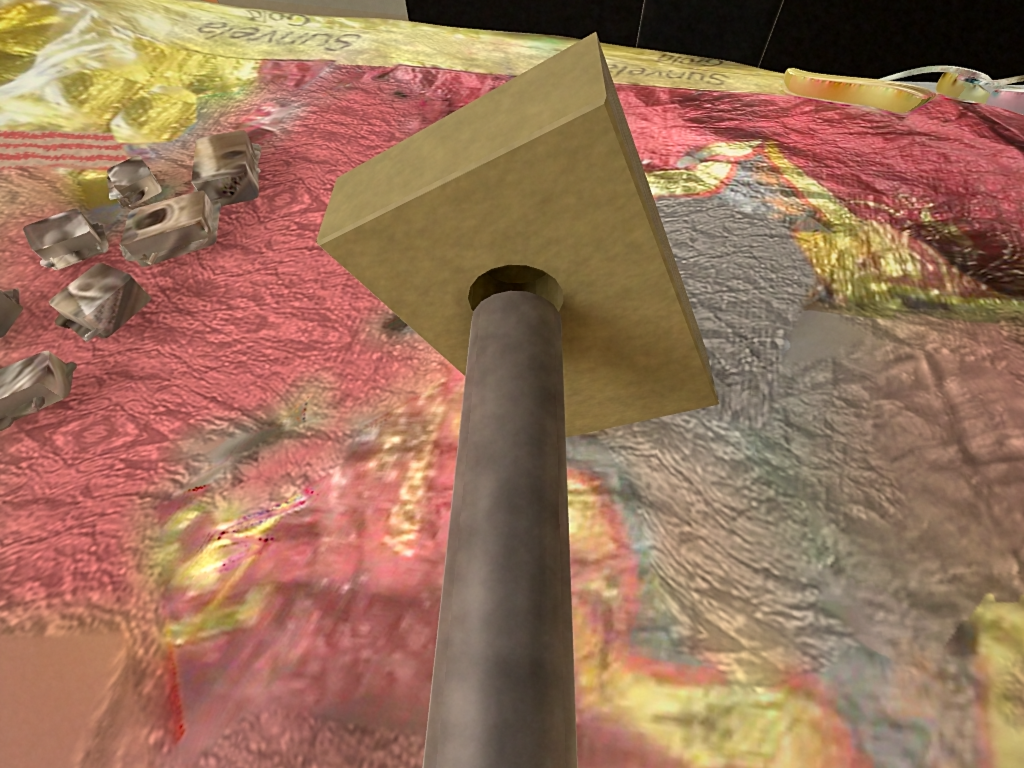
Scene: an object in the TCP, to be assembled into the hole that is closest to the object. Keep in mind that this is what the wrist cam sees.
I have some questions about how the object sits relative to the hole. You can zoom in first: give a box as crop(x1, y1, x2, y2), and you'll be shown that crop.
crop(160, 160, 650, 650)
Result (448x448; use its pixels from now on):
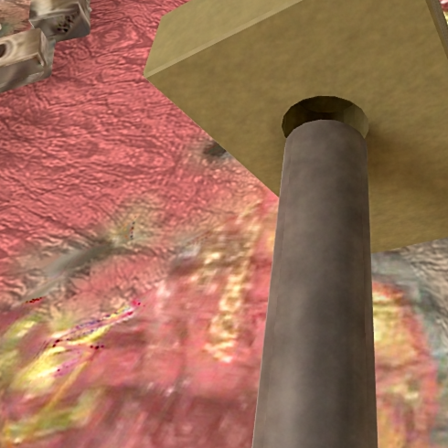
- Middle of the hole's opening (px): [325, 127]
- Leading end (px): [325, 149]
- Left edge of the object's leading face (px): [284, 148]
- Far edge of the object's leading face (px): [325, 176]
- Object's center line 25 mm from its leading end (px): [323, 227]
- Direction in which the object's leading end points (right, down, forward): [0.03, -0.81, 0.59]
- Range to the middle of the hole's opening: 12.4 cm
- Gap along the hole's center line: 5 mm
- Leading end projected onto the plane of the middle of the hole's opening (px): [326, 135]
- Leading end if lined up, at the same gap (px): [325, 142]
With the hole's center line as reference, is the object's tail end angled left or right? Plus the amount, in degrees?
Left, 1 deg
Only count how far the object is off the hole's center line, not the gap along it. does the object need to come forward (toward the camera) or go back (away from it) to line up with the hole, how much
forward, 3 mm
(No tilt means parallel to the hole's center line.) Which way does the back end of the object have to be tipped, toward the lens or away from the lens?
Away from the lens
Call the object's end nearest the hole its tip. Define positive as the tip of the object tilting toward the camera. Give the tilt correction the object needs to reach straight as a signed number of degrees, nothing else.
4
